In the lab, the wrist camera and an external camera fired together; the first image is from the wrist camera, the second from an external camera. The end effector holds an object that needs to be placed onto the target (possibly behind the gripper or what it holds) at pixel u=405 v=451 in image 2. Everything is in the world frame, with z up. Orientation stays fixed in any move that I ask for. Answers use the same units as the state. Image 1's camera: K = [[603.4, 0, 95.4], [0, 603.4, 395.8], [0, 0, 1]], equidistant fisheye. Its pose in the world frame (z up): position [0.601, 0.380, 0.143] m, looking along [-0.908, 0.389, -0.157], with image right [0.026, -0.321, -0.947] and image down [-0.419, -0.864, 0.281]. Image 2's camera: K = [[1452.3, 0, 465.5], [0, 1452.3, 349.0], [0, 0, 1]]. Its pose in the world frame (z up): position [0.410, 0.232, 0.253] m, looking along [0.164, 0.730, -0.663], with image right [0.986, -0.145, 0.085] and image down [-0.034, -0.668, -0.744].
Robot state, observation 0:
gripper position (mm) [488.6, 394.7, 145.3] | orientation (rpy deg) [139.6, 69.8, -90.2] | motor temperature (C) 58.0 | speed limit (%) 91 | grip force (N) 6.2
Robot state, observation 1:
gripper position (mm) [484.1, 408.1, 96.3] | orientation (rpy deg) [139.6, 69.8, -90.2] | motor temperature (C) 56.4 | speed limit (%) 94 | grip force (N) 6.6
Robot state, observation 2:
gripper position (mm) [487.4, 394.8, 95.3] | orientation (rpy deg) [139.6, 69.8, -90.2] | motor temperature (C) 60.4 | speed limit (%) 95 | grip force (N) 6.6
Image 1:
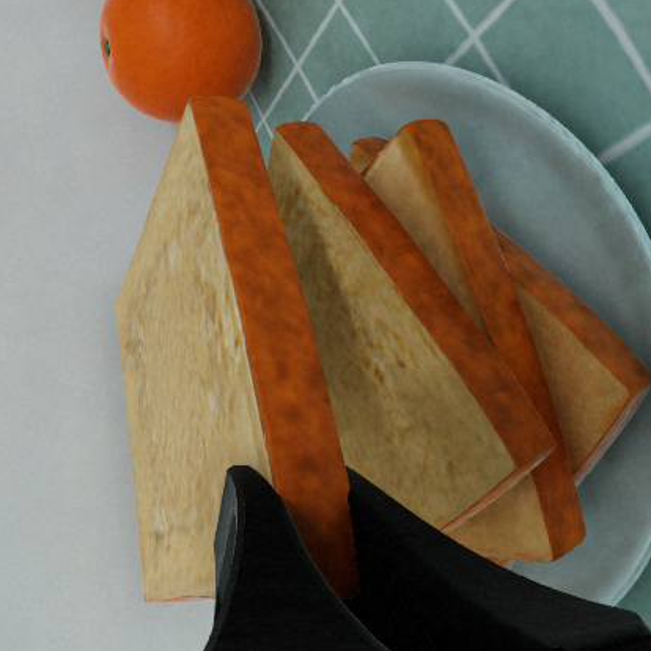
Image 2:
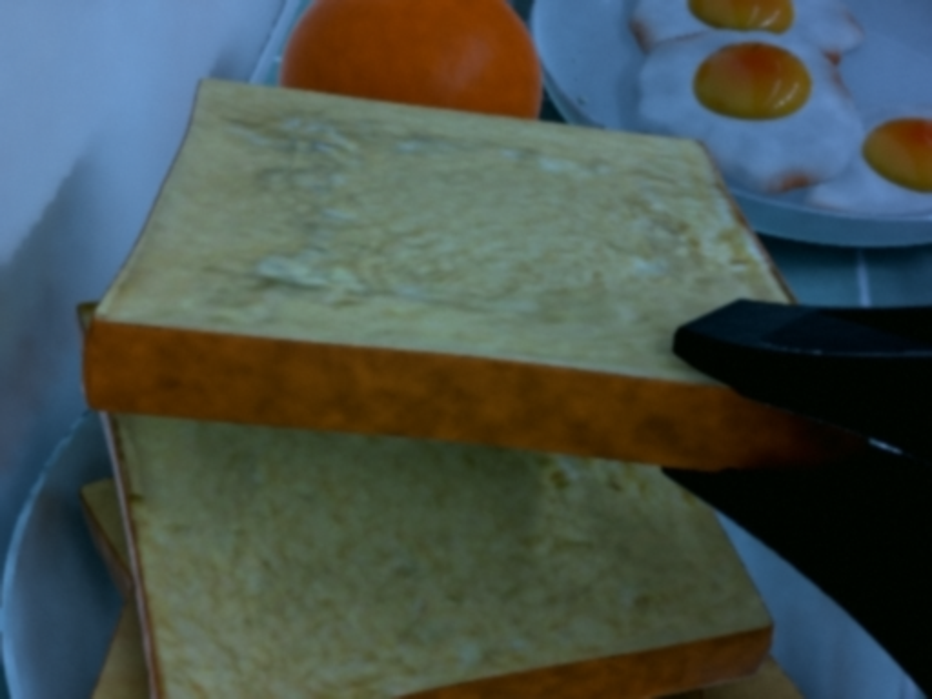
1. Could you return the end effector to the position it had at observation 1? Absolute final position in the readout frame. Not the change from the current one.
[484.1, 408.1, 96.3]
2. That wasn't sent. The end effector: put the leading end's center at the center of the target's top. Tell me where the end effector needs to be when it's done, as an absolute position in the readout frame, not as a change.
[478.1, 387.1, 60.4]
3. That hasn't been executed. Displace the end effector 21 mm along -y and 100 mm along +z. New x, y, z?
[487.4, 373.8, 195.3]
